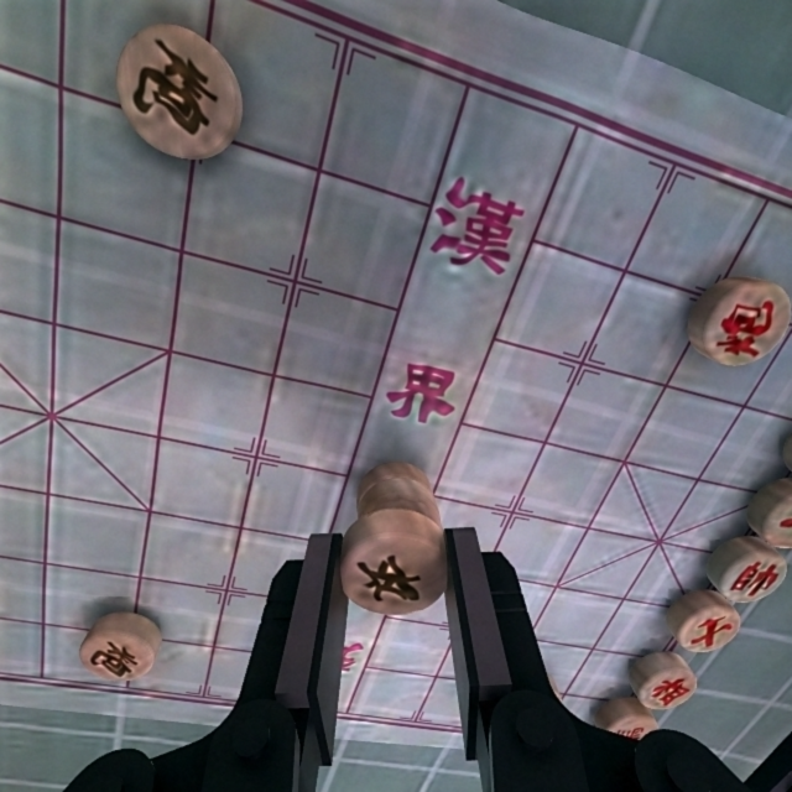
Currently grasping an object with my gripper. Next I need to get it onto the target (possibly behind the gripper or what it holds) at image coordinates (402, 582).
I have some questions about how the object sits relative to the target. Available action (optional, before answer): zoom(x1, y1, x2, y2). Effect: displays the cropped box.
zoom(220, 400, 540, 720)
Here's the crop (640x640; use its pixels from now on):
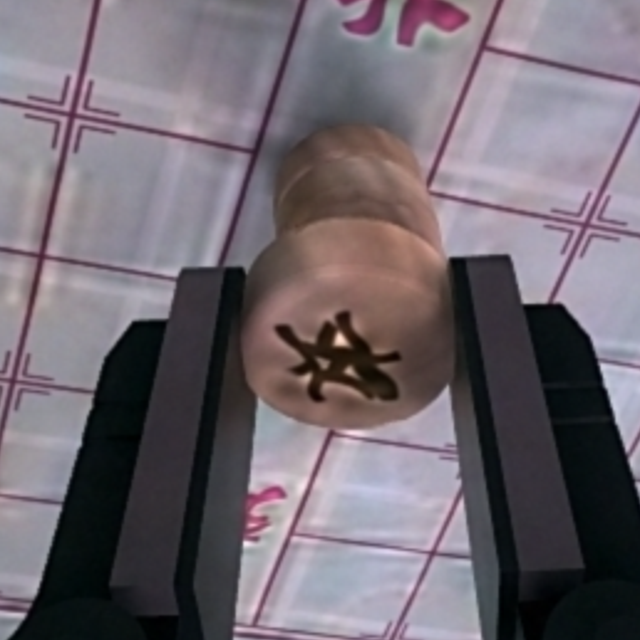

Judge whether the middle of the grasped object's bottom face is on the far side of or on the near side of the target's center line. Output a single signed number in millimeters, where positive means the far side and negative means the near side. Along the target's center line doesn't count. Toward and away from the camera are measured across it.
-15.8

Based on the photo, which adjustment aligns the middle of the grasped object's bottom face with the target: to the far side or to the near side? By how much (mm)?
far side, 15.8 mm

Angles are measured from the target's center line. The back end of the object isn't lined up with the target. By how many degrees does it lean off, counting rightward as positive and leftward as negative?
-4°

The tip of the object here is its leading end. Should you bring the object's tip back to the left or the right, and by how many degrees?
The left, 4°

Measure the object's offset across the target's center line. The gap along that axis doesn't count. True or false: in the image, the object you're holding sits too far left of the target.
True

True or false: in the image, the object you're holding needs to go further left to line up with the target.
False

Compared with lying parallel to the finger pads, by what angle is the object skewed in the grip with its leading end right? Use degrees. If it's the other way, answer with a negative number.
0

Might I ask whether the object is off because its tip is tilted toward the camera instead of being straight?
Yes
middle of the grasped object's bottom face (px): (348, 292)
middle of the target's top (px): (365, 364)
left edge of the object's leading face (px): (243, 299)
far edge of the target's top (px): (372, 434)
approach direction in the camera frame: [-0.08, -0.40, 0.91]
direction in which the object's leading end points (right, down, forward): [-0.01, -0.47, 0.88]
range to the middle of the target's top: 13.3 cm
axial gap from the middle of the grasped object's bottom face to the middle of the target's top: 4.1 mm
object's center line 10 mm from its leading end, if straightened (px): (354, 354)
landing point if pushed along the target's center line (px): (345, 269)
